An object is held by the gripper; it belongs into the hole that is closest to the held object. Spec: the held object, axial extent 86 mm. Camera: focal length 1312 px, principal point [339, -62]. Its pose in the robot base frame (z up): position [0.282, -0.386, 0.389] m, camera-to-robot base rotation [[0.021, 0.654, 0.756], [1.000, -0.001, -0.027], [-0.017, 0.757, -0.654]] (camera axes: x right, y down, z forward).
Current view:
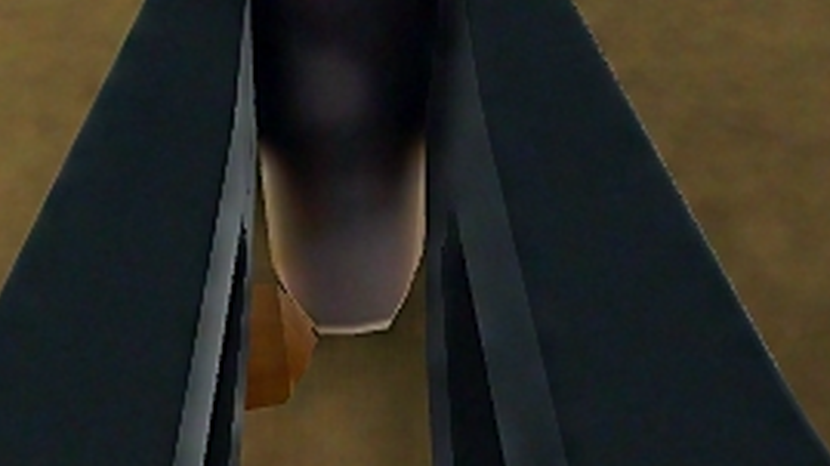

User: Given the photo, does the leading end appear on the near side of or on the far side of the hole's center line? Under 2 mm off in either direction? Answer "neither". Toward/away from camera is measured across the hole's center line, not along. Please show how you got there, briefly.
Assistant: Leading end at [348, 282], hole at [245, 345]
Gap along the axis ≈ 11.0 mm
Pushed straight in, it lands at [350, 347]
Its miss has a component of 15.2 px to the near side
Scale that way ≈ 12.44 px/mm
Offset = 15.2 / 12.44 = 1.2 mm
So: neither
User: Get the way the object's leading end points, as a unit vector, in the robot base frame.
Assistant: [1.00, -0.01, 0.00]
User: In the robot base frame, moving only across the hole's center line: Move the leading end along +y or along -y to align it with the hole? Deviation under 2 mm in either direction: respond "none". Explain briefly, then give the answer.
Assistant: Move right ≈ -8.0 mm, along [0.00, 0.99, -0.14]
Move to the far side ≈ 1.2 mm, along [0.00, -0.14, -0.99]
y: -8.0 × 0.99 + 1.2 × -0.14 = -8.1 mm
So: -y
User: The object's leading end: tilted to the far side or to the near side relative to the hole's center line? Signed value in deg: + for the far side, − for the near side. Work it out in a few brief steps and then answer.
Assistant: If it were straight, the object would be seen about 26° from end-on
It's seen about 26° from end-on
Its rear end leans 26 - 26 = 0°
So: 0
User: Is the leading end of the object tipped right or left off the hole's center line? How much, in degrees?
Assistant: 0°
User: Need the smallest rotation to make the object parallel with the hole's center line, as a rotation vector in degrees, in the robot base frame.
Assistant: [0, 0, 1]
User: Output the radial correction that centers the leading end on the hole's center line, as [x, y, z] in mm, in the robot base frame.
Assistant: [0.0, -8.1, -0.1]
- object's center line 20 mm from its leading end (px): [345, 129]
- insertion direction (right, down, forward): [0.02, 0.65, 0.76]
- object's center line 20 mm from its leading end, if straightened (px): [342, 128]
